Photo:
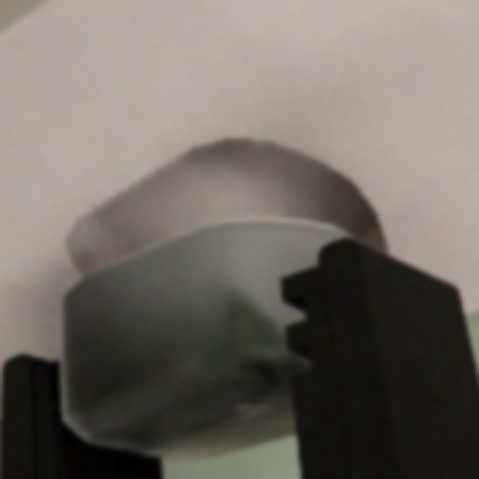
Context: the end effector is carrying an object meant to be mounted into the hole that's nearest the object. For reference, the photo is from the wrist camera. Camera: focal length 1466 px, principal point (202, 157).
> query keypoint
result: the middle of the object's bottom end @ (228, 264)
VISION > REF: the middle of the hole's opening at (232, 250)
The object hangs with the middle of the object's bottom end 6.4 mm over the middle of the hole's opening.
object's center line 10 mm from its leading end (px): (239, 369)
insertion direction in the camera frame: [0.09, -0.58, 0.81]
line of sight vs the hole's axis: 39°
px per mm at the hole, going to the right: 10.5
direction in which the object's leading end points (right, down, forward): [-0.08, -0.90, 0.43]
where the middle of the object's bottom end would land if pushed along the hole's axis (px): (233, 221)
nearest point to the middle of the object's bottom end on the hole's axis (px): (227, 293)

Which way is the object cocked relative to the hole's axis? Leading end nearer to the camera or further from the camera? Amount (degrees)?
nearer, 28°

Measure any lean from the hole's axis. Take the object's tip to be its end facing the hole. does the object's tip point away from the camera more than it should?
no

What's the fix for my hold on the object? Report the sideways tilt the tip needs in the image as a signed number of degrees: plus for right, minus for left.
11°

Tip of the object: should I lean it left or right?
Right.

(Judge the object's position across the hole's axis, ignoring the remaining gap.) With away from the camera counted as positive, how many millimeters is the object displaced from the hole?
-3.6 mm
